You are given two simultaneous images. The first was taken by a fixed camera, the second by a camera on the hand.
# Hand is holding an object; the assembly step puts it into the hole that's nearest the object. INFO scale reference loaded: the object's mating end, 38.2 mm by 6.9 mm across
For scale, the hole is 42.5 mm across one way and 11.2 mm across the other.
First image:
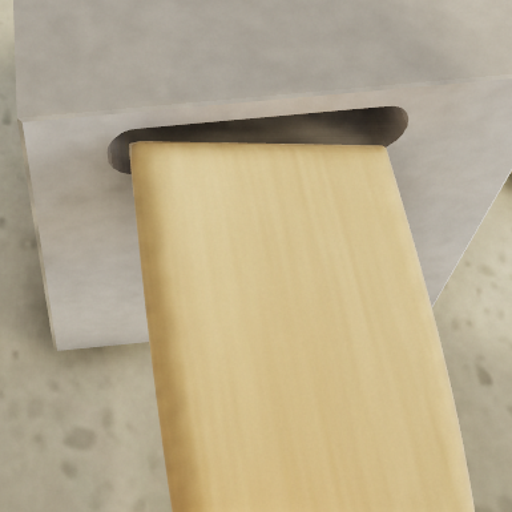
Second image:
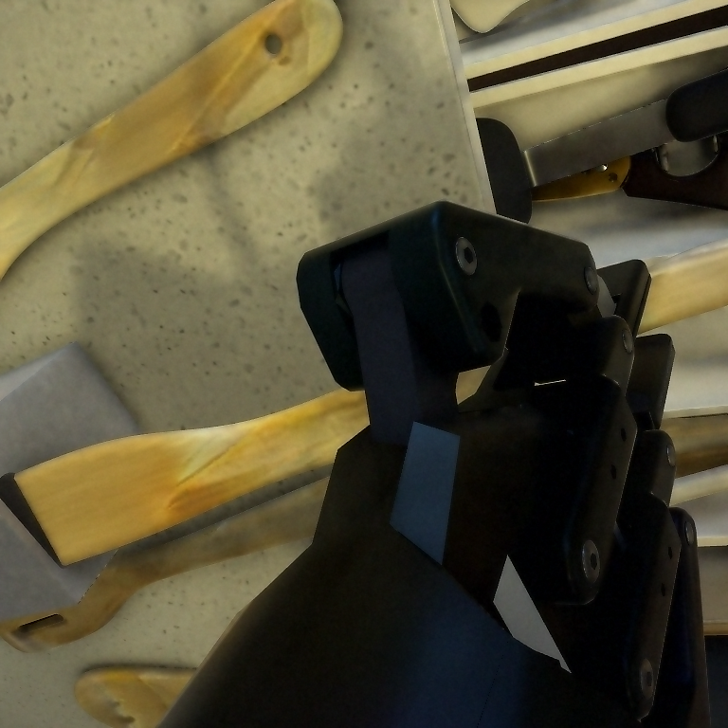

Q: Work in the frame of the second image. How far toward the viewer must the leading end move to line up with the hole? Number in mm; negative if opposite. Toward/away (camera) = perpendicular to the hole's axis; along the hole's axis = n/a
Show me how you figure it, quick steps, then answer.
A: The second image: leading end at (40, 520), hole at (39, 521)
The first image: leading end at (259, 145), hole at (257, 141)
Let g be the gap along the axis, d the offset away from the second image's camera, and s the offset downward in the second image
s ≈ -0.2 mm
In the second image it looks 0.4 mm out along the axis: 0.62 g + 0.78 d = 0.4
In the first image it looks 0.2 mm across the axis (right is positive): -0.68 d - 0.73 s = 0.2
Solving: g = 0.7 mm, d = -0.1 mm
Answer: -0.1

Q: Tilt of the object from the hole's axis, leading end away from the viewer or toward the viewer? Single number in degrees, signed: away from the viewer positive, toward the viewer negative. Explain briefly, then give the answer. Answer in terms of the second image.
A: If it were straight, the object would be seen about 39° from end-on
It's seen about 46° from end-on
Its tail end leans 46 - 39 = 7° away from the viewer, so its leading end points toward the viewer
Answer: -7

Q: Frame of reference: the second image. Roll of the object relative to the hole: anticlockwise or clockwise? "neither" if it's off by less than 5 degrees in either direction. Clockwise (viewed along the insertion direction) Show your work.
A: Across its leading end, its midline runs from (14, 474) to (65, 565)
Matched to the hole, that would run from (7, 480) to (71, 557)
So it's rolled about 13° clockwise
Answer: Clockwise

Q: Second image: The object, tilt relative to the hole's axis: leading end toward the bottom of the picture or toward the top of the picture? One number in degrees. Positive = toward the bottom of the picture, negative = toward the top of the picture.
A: 4
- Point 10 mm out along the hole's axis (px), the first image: (274, 204)
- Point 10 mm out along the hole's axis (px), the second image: (58, 515)
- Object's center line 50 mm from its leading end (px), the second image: (152, 476)
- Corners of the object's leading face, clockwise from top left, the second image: (9, 477), (20, 471), (69, 561), (60, 569)
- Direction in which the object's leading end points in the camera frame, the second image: [-0.89, 0.36, 0.27]
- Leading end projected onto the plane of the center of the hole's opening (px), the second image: (39, 520)
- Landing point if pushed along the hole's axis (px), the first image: (258, 141)
